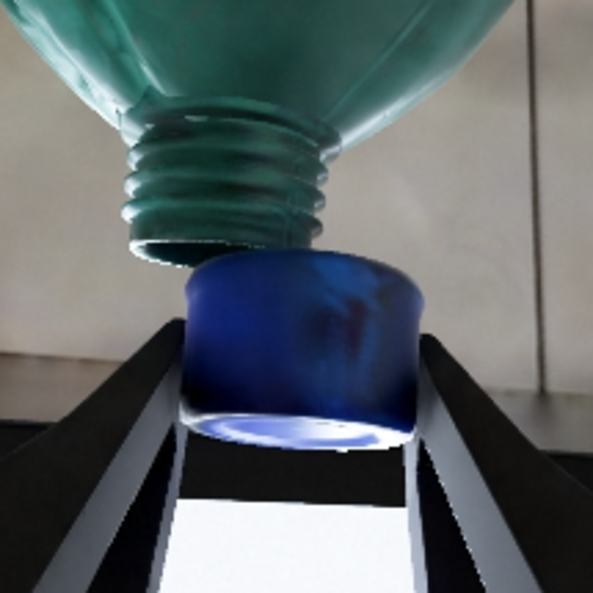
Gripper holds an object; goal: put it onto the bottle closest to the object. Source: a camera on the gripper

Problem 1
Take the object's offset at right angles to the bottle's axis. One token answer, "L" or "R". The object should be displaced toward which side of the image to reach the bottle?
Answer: L
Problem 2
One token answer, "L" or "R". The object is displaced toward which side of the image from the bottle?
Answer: R
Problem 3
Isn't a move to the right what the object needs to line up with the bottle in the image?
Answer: No
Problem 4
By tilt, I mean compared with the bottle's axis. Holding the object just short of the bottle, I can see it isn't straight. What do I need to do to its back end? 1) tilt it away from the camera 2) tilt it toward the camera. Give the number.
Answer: 1
